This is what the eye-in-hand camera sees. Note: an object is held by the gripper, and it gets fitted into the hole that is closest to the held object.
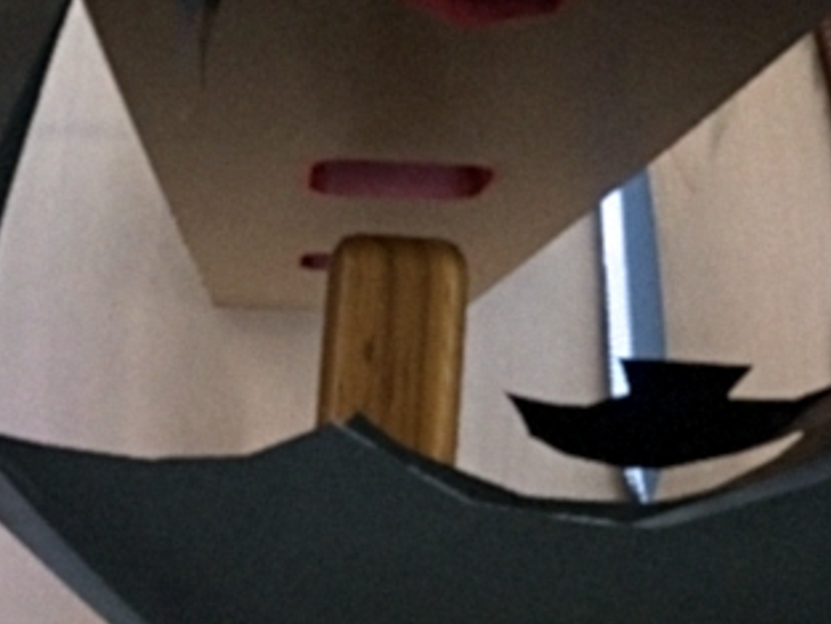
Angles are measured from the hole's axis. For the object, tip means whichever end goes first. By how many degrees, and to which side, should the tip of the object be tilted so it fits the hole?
4° to the left
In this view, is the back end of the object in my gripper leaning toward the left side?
Yes
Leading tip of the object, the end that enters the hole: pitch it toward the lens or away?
Toward the lens
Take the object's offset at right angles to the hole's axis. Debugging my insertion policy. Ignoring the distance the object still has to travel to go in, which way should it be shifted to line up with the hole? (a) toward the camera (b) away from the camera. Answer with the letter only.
a
